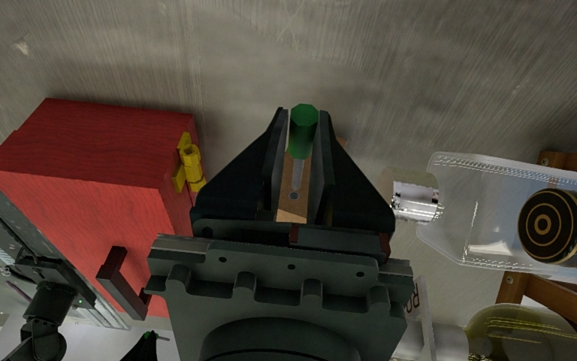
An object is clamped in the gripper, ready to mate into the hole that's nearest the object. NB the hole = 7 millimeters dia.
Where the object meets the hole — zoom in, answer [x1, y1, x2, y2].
[250, 140, 350, 240]
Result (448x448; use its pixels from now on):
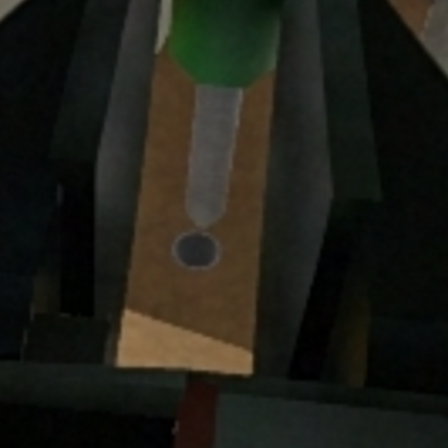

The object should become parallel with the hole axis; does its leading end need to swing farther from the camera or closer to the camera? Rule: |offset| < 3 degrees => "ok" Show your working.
If it were straight, the object would be seen about 38° from end-on
It's seen about 28° from end-on
Its rear end leans 38 - 28 = 10° closer to the camera, so its leading end points farther from the camera
Final answer: closer

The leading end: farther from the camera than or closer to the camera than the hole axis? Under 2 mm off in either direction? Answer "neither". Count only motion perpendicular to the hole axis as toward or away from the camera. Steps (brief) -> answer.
Leading end at (203, 219), hole at (196, 250)
Gap along the axis ≈ 16.9 mm
Pushed straight in, it lands at (195, 283)
Its miss has a component of 33.0 px closer to the camera
Scale that way ≈ 4.97 px/mm
Offset = 33.0 / 4.97 = 6.6 mm
Final answer: closer
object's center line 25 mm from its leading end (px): (213, 135)
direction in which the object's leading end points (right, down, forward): [-0.04, 0.48, 0.87]
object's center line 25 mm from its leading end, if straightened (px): (217, 110)
